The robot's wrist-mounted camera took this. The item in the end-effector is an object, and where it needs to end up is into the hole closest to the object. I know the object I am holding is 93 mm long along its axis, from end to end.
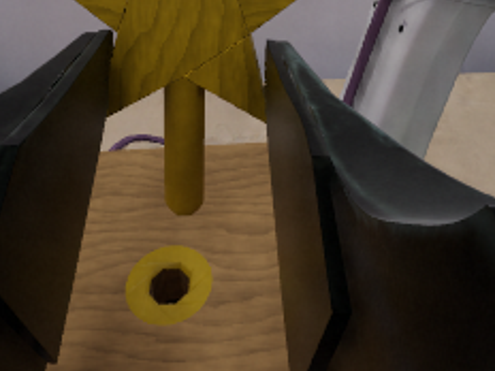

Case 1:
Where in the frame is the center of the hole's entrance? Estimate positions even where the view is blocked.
(168, 282)
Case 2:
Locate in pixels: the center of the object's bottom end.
(184, 205)
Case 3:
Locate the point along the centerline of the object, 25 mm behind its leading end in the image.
(184, 122)
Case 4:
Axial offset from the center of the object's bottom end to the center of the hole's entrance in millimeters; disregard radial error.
26.0 mm
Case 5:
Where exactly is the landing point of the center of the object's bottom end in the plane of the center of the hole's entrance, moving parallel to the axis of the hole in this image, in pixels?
(195, 280)
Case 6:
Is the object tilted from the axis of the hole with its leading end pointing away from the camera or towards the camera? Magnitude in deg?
2° towards
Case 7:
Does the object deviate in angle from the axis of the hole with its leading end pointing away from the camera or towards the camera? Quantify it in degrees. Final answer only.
2° towards
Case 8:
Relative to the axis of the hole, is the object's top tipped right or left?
right
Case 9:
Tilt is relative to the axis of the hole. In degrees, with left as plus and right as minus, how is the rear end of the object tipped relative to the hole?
-7°
